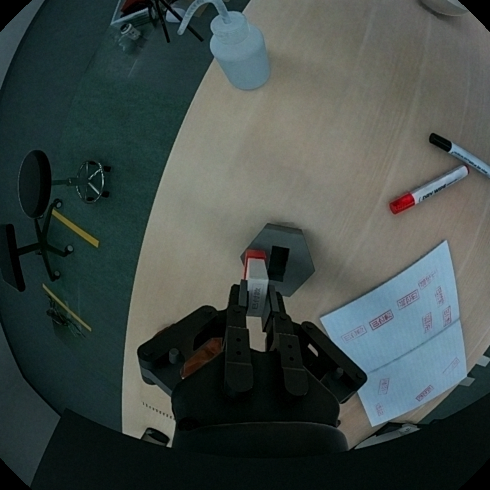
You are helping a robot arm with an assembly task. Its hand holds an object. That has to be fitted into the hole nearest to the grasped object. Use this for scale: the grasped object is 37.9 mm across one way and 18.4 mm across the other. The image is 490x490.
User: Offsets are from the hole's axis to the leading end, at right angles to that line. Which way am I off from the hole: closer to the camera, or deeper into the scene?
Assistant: Deeper into the scene.

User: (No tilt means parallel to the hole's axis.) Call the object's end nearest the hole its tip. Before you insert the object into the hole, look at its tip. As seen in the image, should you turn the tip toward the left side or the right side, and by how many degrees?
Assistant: The right side, 11 degrees

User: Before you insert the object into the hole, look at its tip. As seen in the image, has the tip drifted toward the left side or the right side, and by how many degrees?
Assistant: The left side, 11 degrees

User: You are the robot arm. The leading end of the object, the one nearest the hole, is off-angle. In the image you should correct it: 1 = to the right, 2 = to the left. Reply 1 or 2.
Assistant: 1

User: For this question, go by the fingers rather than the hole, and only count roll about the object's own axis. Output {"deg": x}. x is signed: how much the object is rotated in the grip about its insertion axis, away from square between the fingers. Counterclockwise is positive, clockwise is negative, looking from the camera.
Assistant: {"deg": 6}

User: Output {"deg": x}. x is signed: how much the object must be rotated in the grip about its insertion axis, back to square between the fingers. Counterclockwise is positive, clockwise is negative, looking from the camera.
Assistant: {"deg": -6}

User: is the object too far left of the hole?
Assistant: yes
